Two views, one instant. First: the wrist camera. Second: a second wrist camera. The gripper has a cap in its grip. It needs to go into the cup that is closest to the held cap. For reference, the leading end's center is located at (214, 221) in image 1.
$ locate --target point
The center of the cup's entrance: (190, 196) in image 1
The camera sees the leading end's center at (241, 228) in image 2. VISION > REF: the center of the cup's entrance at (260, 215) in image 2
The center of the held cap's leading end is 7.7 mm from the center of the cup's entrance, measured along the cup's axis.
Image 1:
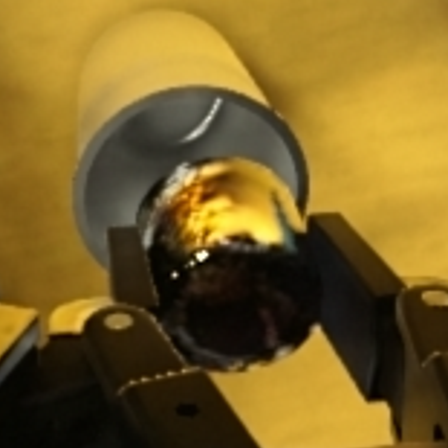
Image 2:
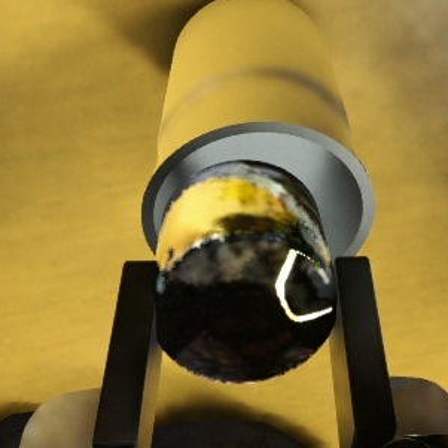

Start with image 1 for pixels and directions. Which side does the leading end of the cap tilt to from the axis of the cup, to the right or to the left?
Right

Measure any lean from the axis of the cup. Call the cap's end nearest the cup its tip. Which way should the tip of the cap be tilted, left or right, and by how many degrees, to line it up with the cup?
Left, 3 degrees

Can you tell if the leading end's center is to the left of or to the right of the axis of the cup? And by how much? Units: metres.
0.0038 m right

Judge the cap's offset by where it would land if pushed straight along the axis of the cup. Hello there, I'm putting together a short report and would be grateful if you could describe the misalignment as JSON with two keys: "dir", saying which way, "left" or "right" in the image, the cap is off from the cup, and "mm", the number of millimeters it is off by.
{"dir": "right", "mm": 3.8}
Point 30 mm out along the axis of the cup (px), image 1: (209, 262)
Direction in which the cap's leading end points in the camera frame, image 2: [-0.13, -0.39, 0.91]
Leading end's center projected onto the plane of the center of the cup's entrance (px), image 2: (240, 206)
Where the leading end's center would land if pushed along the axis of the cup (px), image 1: (209, 205)
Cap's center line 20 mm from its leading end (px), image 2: (245, 283)

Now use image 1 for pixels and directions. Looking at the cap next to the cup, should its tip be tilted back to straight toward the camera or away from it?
Its tip should be tilted back away from the camera.

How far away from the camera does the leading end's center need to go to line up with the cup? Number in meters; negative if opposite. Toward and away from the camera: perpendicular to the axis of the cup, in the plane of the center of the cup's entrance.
-0.0041

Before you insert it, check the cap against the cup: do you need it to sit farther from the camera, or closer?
Closer
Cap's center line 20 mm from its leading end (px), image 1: (227, 279)
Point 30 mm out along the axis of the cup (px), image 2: (265, 311)
